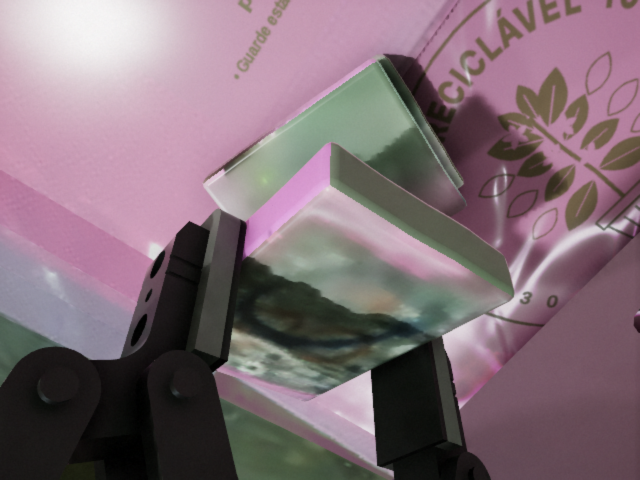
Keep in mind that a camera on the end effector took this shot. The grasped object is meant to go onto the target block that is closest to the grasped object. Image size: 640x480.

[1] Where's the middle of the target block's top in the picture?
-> [334, 196]
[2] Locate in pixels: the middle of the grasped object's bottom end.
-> [316, 280]
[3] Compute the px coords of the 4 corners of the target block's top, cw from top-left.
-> [198, 184], [375, 56], [469, 207], [301, 310]
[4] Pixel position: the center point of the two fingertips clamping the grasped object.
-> [316, 294]
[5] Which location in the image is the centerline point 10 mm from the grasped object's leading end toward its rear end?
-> [314, 312]
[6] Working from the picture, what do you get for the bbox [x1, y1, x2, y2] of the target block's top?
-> [198, 56, 469, 310]
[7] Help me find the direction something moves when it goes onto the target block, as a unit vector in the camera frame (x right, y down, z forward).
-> [0.00, -0.38, 0.92]
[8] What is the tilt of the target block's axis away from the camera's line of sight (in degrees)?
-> 18°
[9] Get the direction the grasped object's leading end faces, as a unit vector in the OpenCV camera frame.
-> [0.04, -0.76, 0.64]
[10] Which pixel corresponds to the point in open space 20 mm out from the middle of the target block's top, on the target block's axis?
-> [336, 215]
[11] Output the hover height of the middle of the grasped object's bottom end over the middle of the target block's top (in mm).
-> 47 mm
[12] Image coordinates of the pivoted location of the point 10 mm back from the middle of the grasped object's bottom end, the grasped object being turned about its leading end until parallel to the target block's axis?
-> [315, 298]
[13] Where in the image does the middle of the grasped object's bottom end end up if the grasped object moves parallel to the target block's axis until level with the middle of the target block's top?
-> [317, 219]
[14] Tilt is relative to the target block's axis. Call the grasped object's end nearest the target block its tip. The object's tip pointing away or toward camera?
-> toward
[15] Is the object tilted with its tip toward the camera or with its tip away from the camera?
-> It's tilted 28° with its tip toward the camera.
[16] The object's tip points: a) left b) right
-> b
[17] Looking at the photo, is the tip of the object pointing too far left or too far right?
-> It's pointing too far right.
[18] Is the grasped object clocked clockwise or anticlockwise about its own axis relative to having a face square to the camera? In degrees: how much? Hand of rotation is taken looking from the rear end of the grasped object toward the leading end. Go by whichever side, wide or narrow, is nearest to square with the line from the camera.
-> clockwise, 36°
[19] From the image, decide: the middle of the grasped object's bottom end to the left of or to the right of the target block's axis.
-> left
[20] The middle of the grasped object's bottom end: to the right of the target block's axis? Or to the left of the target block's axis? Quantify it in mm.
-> left, 6 mm
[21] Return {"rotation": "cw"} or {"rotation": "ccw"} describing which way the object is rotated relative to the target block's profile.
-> {"rotation": "ccw"}
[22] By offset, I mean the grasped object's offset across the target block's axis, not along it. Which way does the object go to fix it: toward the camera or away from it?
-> Toward the camera, 9 mm.
